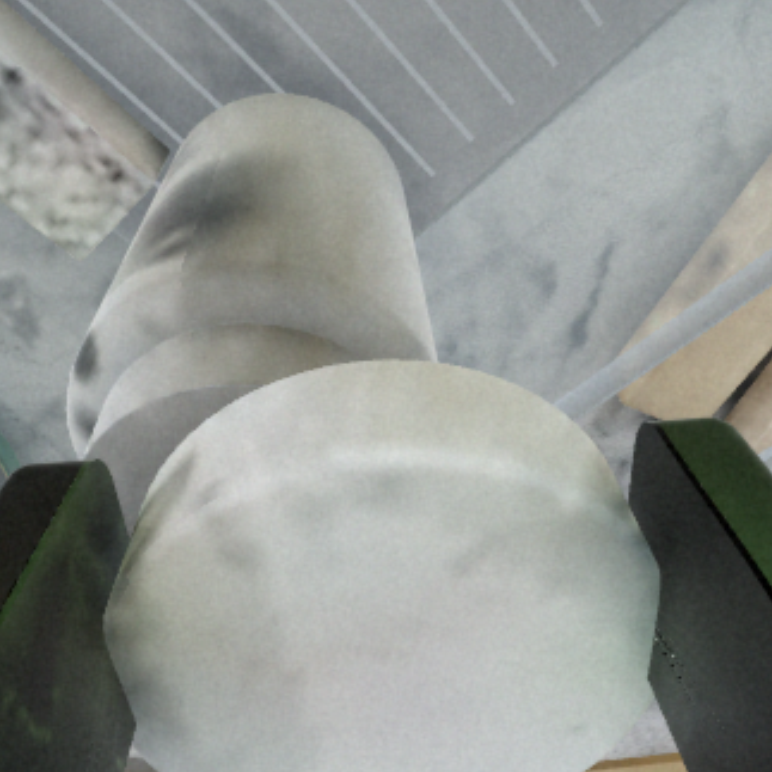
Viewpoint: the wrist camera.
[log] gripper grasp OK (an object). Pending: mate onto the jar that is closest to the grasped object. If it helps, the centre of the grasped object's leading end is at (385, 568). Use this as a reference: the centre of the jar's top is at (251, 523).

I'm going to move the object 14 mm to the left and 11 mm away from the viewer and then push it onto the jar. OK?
Not yet. Tilt the object's back end 4° away from the viewer, pivoting on its leading end. Then make that move, and slide it straight on.
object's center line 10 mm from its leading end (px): (390, 650)
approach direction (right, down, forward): [-0.08, -0.59, 0.80]
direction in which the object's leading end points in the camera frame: [-0.07, -0.53, 0.85]
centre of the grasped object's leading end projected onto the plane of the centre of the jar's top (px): (377, 459)
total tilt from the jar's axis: 5°
